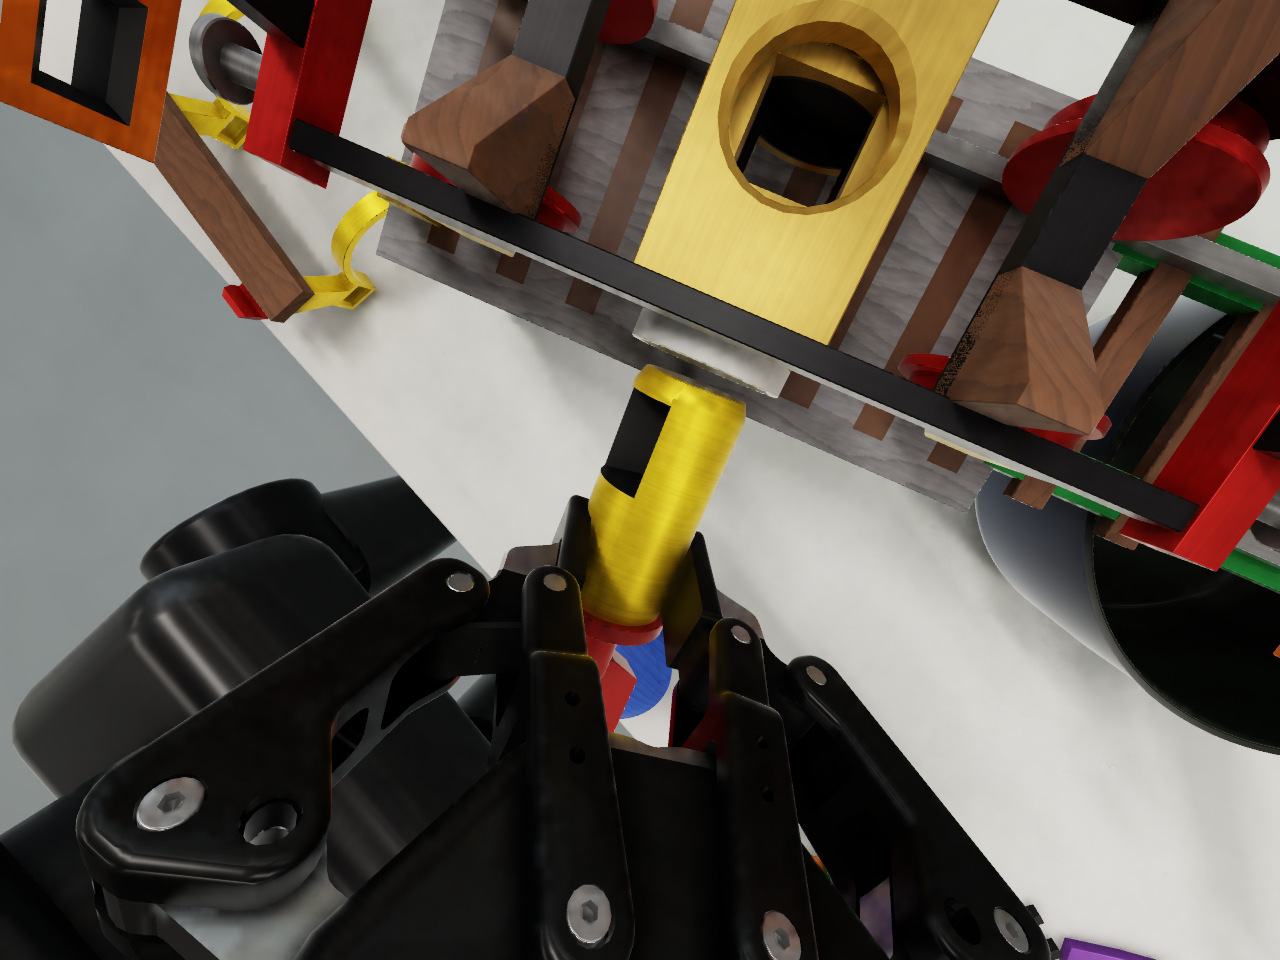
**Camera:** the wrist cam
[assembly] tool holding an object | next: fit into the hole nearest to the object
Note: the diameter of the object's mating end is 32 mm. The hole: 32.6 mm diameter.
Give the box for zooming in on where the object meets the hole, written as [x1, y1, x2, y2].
[500, 220, 920, 640]
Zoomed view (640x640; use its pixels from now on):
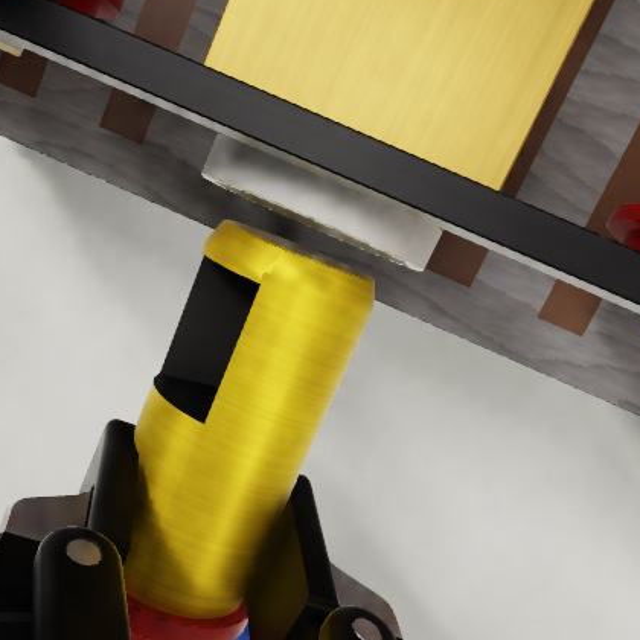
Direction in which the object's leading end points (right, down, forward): [0.36, -0.89, -0.27]
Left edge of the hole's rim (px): (217, 181)
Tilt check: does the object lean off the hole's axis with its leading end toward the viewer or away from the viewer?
Toward
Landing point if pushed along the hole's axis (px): (311, 222)
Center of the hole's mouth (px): (311, 222)
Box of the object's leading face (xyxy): [221, 217, 377, 281]
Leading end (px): (299, 249)
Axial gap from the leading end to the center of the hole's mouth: 5.0 mm
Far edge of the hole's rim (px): (311, 223)
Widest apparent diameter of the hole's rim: 205 px
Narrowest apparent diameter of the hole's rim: 4 px
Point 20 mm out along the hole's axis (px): (264, 328)
